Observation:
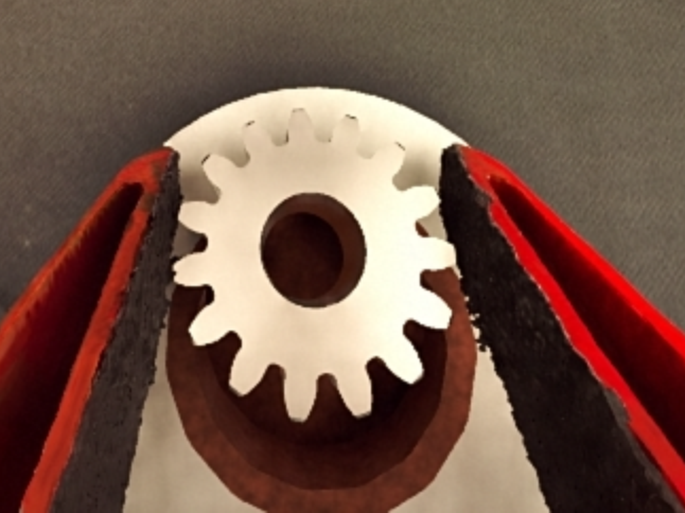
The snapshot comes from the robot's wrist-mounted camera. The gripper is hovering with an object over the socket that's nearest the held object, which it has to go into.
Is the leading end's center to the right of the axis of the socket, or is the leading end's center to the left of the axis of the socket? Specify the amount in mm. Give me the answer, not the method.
Left, 3.1 mm

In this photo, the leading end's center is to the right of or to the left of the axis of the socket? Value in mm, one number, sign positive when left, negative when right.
3.1

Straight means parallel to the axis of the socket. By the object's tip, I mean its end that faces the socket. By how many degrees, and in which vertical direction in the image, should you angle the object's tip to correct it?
13° up

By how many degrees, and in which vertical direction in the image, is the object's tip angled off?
13° down

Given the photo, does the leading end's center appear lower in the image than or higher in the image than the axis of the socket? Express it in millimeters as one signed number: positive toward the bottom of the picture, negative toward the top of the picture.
-16.5

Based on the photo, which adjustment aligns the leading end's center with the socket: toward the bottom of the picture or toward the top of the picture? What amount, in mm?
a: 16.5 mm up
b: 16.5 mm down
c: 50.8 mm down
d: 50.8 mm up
b
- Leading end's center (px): (302, 254)
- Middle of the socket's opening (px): (319, 342)
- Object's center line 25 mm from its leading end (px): (312, 248)
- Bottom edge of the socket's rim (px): (323, 491)
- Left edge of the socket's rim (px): (193, 341)
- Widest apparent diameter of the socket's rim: 282 px
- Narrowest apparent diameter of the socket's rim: 250 px
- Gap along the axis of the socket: 5.5 mm
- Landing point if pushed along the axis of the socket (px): (301, 249)
